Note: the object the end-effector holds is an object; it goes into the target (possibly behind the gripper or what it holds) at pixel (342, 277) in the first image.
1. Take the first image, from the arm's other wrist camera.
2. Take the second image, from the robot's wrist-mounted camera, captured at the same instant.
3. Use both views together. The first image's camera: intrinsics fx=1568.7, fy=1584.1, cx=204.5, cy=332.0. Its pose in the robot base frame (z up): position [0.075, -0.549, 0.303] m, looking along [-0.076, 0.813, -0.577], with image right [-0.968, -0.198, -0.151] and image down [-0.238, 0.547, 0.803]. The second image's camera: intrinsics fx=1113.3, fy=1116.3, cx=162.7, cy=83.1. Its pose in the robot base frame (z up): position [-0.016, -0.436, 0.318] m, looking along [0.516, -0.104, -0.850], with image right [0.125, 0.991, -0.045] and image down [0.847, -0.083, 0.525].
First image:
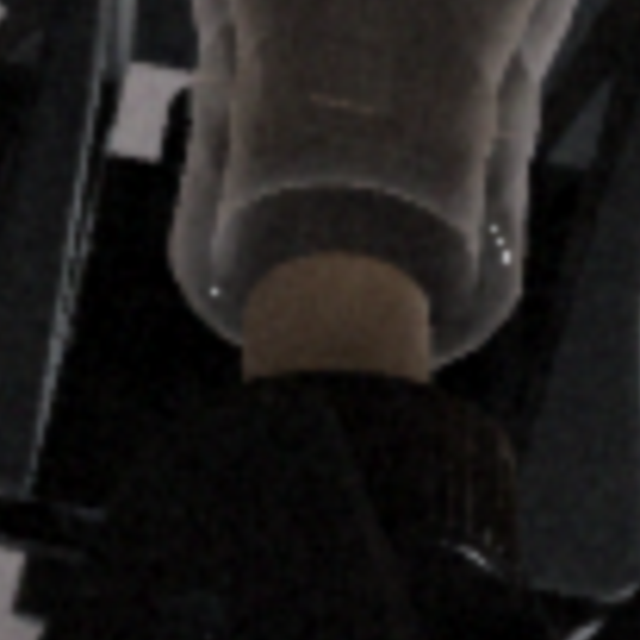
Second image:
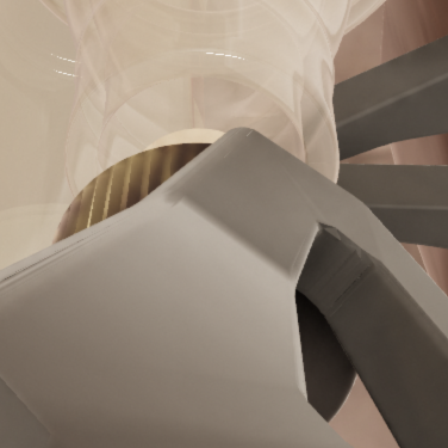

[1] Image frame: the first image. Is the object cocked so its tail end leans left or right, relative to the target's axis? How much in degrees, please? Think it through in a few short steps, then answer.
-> Leading end at [336, 302]
10 mm back along its center line: [335, 406]
If it were straight, that would be at [324, 402]
The difference has a component of 11.7 px right
At about 12.45 px/mm, that's 11.7 / 12.45 = 0.9 mm
Its tail end leans asin(0.9 / 10) = 5° that way, so its leading end points left
Answer: 5° right

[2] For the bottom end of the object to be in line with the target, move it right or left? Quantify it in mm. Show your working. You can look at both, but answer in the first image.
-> Leading end at [336, 302], target at [342, 277]
Gap along the axis ≈ 2.9 mm
Pushed straight in, it lands at [340, 276]
Its miss has a component of 2.1 px left
Scale that way ≈ 11.77 px/mm
Offset = 2.1 / 11.77 = 0.2 mm
Answer: 0.2 mm right

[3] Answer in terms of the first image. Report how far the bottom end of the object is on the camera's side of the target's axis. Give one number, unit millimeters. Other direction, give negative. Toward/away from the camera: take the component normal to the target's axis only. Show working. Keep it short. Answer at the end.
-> The first image: leading end at [336, 302], target at [342, 277]
The second image: leading end at [199, 187], target at [200, 170]
Let g be the gap along the axis, d the offset away from the first image's camera, and s the offset to the right in the first image
s ≈ -0.2 mm
In the first image it looks 2.2 mm out along the axis: 0.79 g + 0.62 d = 2.2
In the second image it looks -0.1 mm across the axis (right is positive): 0.95 d - 0.32 s = -0.1
Solving: g = 2.9 mm, d = -0.2 mm
Answer: 0.2

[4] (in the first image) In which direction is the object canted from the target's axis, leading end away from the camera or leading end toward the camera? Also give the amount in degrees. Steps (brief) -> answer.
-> If it were straight, the object would be seen about 53° from end-on
It's seen about 56° from end-on
Its tail end leans 56 - 53 = 3° away from the camera, so its leading end points toward the camera
Answer: 3° toward
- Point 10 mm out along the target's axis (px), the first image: [329, 373]
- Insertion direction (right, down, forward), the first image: [0.15, -0.80, 0.58]
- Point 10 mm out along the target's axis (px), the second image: [198, 228]
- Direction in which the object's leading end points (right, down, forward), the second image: [0.04, -0.44, 0.90]
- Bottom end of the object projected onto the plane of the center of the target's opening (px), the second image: [199, 171]
